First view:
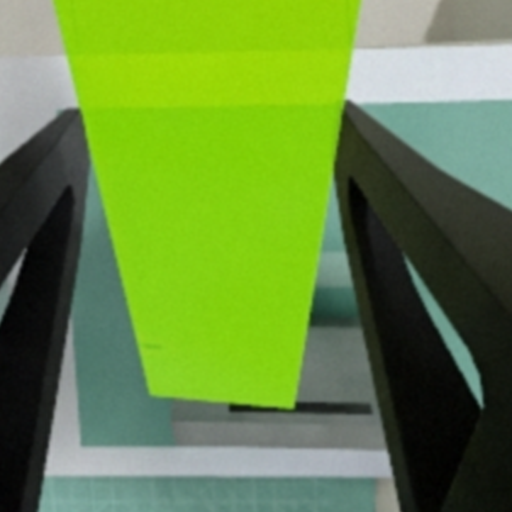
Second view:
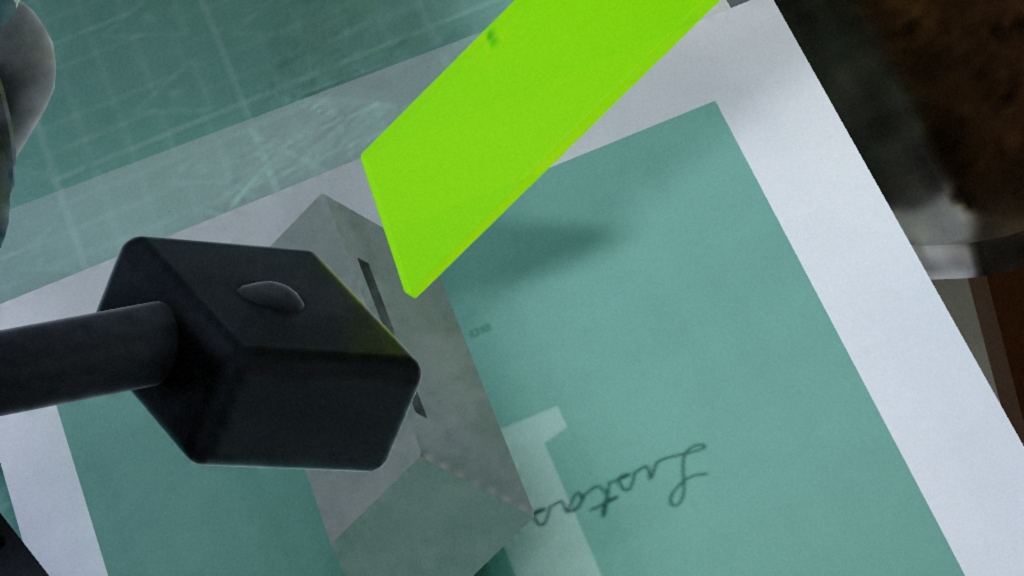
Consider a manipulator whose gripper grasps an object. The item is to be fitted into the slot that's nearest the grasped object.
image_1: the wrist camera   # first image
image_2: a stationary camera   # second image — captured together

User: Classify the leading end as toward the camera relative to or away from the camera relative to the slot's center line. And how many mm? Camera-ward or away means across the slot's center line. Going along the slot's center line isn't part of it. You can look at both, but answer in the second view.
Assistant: 21.6 mm away
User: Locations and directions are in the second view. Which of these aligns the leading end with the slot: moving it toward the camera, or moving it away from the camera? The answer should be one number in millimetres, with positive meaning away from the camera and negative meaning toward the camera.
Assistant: -21.6
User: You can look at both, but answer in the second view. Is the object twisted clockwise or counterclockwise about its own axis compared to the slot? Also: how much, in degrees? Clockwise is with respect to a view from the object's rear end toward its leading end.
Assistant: 4° clockwise
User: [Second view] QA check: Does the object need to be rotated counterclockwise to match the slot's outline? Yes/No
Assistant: Yes
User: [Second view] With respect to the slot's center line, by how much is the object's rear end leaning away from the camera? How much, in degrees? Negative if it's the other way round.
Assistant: 1
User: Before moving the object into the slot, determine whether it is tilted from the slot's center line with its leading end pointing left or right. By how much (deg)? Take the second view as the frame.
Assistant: 1° left
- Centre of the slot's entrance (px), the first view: (299, 407)
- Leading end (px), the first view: (221, 397)
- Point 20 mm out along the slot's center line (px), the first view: (303, 386)
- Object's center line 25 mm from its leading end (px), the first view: (220, 368)
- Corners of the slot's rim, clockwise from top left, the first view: (228, 400), (370, 403), (372, 414), (228, 411)
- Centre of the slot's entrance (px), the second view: (391, 336)
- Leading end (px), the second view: (385, 226)
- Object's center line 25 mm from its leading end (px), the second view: (465, 146)
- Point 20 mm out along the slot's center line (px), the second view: (455, 271)
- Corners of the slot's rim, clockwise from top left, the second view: (356, 256), (368, 263), (427, 418), (415, 412)
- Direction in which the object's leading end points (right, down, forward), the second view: [-0.68, 0.66, 0.32]
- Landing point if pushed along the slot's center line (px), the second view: (359, 253)
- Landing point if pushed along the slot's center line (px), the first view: (221, 406)
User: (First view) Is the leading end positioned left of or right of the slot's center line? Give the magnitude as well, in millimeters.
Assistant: 27.3 mm left
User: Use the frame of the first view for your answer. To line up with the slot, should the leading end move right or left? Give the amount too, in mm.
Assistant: 27.3 mm right
